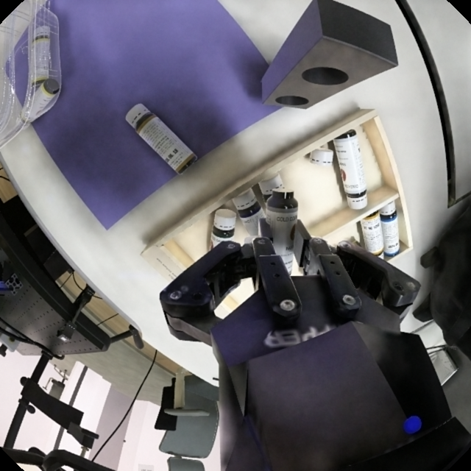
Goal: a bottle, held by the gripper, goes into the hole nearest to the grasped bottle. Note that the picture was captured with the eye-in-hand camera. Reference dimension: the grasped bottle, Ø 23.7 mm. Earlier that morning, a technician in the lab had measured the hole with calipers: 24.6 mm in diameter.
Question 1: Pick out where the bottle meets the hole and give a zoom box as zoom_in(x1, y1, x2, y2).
zoom_in(220, 70, 460, 310)
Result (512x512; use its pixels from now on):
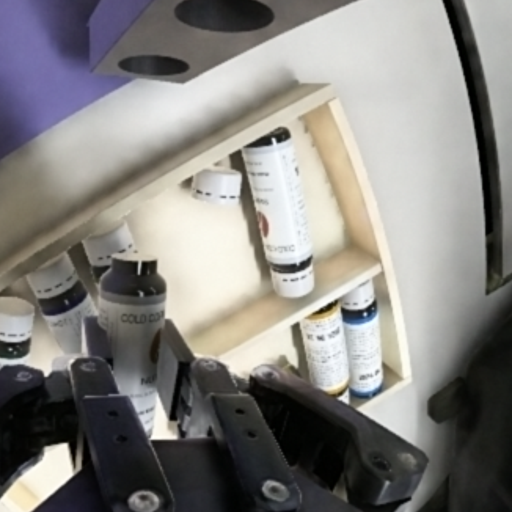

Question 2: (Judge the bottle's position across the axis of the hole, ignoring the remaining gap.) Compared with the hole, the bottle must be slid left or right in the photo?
Right

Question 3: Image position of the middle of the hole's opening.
(153,66)

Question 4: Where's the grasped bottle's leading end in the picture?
(134,256)

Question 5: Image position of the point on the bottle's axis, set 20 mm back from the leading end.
(131,312)

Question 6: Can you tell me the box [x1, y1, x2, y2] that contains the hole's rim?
[117, 55, 189, 75]

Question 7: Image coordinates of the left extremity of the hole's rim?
(117,65)

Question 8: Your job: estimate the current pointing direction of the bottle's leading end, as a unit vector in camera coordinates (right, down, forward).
[-0.01, -0.92, -0.38]

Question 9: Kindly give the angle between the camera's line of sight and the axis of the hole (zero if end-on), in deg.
72.8°

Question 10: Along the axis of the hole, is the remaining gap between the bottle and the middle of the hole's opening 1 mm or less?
no

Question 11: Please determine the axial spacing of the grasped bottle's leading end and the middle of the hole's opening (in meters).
0.0675 m

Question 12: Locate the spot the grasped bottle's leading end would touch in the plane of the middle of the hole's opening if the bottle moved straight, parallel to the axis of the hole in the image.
(137,63)
